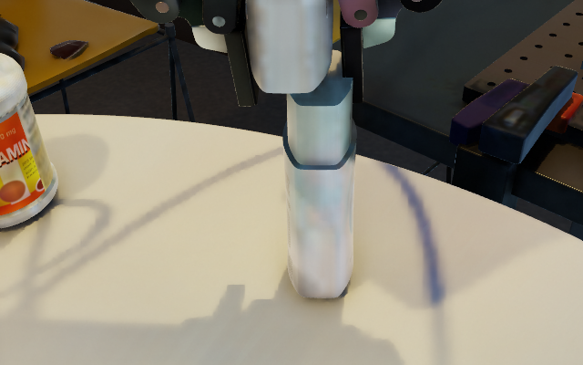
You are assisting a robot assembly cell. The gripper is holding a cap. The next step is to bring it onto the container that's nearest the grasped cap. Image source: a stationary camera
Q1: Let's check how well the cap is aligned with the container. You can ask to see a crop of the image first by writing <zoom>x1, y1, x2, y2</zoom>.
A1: <zoom>190, 0, 410, 220</zoom>
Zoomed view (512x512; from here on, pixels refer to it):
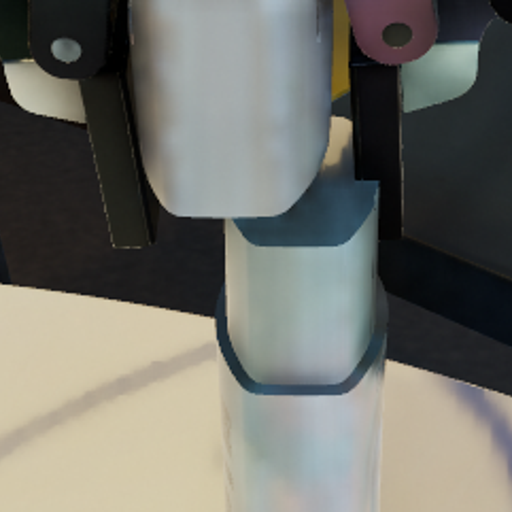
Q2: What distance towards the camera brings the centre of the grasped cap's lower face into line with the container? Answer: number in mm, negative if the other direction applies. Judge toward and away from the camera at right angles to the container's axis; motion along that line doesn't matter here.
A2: 0.6
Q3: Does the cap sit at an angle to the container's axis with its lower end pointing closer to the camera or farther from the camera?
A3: Farther
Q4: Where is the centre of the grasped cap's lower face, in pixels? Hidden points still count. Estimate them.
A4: (236, 134)
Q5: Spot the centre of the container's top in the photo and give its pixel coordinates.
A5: (300, 176)
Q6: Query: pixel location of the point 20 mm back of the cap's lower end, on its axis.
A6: (230, 15)
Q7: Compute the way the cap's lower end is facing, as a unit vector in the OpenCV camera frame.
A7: [0.04, 0.75, 0.67]
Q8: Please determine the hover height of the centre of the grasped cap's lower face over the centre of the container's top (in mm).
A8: 7.5 mm
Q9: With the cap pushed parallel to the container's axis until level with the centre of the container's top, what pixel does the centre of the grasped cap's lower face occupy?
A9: (237, 176)
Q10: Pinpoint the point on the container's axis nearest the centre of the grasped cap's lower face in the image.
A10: (299, 134)
